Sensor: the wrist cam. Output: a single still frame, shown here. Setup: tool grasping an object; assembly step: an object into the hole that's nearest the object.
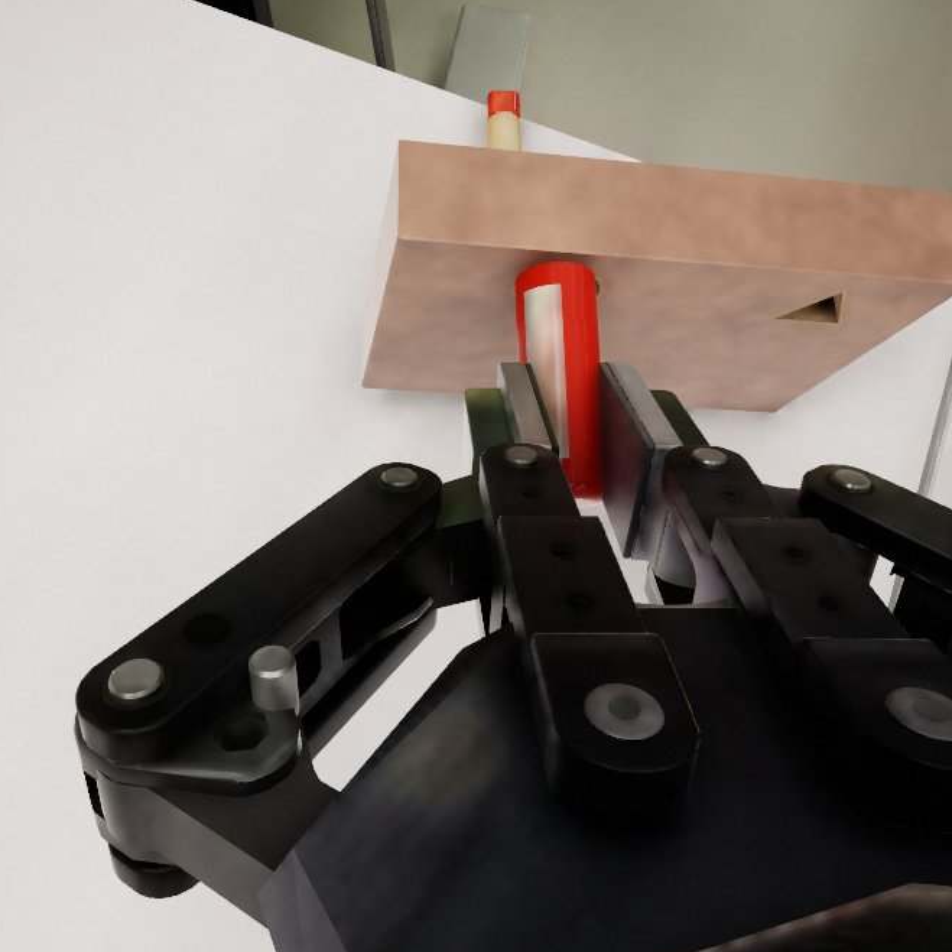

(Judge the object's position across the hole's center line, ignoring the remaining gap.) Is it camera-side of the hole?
Yes.
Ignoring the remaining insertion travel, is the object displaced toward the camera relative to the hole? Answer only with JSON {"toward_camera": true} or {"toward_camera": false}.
{"toward_camera": true}
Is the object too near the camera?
Yes
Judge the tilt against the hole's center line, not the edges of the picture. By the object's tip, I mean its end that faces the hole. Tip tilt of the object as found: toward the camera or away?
As found, the tip is tilted 3.9° toward the camera.
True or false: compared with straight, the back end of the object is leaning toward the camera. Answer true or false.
false
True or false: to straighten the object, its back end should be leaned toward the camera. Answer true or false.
true
